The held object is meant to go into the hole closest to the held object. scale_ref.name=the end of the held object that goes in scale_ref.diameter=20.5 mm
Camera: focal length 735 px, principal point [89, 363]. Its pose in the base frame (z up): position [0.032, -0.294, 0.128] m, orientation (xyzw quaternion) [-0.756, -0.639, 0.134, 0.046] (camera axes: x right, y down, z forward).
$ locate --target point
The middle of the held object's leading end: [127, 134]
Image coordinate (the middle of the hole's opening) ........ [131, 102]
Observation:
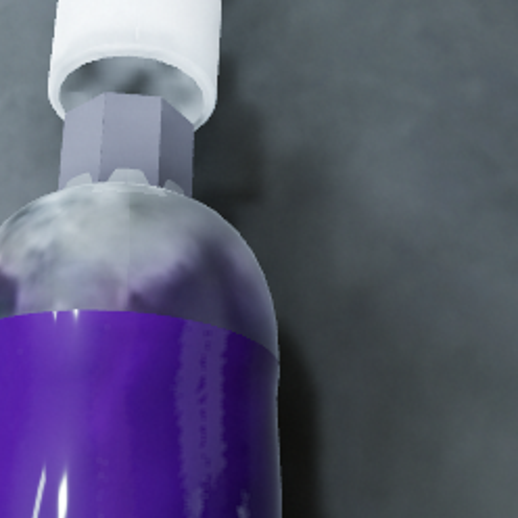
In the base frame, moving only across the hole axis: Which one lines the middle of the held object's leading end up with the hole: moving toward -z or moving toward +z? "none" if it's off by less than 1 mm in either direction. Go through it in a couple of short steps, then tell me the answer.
Move to the right ≈ 0.2 mm, along [0.23, 0.96, -0.14]
Move further from the camera ≈ -2.8 mm, along [-0.04, -0.13, -0.99]
z: 0.2 × -0.14 + -2.8 × -0.99 = 2.7 mm
=> +z

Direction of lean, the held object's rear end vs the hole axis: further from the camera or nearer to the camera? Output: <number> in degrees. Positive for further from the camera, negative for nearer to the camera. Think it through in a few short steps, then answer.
If it were straight, the held object would be seen about 59° from end-on
It's seen about 55° from end-on
Its rear end leans 59 - 55 = 4° nearer to the camera, so its leading end points further from the camera
=> -4

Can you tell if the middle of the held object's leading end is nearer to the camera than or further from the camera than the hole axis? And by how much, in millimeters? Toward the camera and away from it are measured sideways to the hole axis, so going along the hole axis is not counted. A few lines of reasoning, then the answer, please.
Leading end at [127, 134], hole at [131, 102]
Gap along the axis ≈ 4.1 mm
Pushed straight in, it lands at [129, 112]
Its miss has a component of 9.9 px further from the camera
Scale that way ≈ 3.5 px/mm
Offset = 9.9 / 3.5 = 2.8 mm
=> 2.8 mm further

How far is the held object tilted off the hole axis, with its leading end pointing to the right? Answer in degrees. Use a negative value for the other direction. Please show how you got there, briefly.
Leading end at [127, 134]
50 mm back along its center line: [110, 434]
If it were straight, that would be at [101, 438]
The difference has a component of 9.2 px to the right
At about 6.87 px/mm, that's 9.2 / 6.87 = 1.3 mm
Its rear end leans asin(1.3 / 50) = 1° that way, so its leading end points to the left
=> -1

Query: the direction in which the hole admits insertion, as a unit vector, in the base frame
[-0.97, 0.24, 0.00]

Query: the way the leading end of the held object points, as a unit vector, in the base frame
[-0.98, 0.20, -0.06]

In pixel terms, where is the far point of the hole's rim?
[127, 140]

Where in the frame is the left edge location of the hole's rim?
[58, 96]

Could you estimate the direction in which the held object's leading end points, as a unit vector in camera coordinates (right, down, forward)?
[0.06, -0.95, 0.30]

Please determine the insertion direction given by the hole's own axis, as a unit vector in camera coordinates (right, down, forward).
[0.09, -0.97, 0.23]

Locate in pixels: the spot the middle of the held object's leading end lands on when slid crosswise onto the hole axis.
[129, 125]

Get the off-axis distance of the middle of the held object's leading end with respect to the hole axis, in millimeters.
2.8
